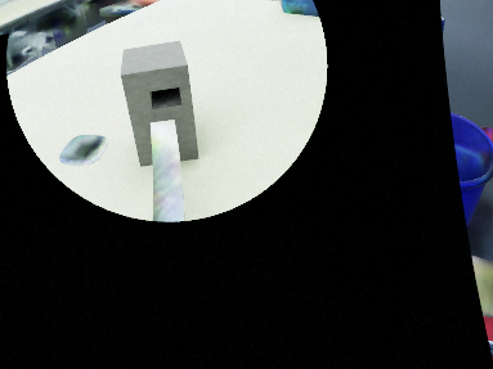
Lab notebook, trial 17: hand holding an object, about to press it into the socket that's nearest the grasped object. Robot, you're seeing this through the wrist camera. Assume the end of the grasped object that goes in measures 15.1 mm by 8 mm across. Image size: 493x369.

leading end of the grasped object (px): (163, 126)
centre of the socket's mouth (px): (166, 98)
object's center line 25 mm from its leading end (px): (165, 151)
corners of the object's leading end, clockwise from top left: (150, 122), (174, 119), (175, 130), (152, 132)
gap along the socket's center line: 27.9 mm
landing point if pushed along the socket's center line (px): (161, 106)
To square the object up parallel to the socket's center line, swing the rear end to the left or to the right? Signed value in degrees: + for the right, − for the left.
0
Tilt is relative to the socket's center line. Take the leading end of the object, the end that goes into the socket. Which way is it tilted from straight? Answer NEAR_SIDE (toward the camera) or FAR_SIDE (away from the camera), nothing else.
NEAR_SIDE
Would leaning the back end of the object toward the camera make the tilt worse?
No
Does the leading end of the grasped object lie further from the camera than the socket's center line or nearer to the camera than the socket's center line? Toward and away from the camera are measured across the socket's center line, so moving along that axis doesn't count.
further
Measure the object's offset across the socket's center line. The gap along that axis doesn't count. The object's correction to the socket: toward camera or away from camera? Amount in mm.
Toward camera, 5.6 mm.
